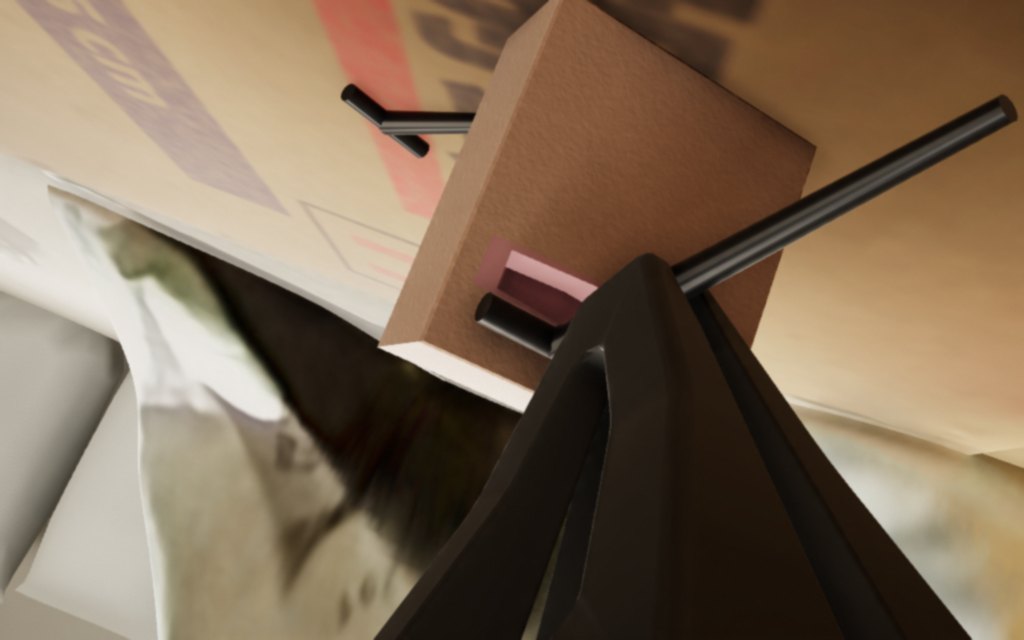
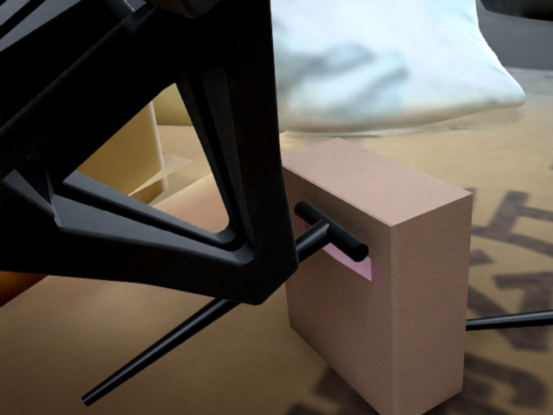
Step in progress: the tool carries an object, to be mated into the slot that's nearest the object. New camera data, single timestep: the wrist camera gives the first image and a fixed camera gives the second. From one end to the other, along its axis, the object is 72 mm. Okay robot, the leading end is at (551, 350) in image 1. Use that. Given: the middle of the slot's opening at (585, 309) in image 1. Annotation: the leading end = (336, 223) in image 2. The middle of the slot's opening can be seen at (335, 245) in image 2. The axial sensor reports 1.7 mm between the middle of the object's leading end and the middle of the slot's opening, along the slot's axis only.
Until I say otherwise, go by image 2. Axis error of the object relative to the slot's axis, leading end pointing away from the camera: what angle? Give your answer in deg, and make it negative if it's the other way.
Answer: -14
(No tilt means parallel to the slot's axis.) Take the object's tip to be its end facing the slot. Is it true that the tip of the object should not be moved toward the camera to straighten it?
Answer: Yes
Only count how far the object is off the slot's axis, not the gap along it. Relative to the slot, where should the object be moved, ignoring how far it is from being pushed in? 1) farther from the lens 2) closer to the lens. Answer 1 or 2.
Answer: 1
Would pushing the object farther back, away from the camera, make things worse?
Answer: No
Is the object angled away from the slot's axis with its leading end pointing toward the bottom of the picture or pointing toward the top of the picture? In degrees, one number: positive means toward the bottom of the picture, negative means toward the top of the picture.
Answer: -14
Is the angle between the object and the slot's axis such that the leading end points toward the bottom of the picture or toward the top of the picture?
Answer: up
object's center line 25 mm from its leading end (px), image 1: (659, 293)
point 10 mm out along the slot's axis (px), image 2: (303, 258)
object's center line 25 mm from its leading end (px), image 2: (255, 281)
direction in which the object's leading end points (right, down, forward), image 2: [0.81, -0.55, 0.20]
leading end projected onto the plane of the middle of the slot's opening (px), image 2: (341, 221)
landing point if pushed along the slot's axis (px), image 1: (547, 351)
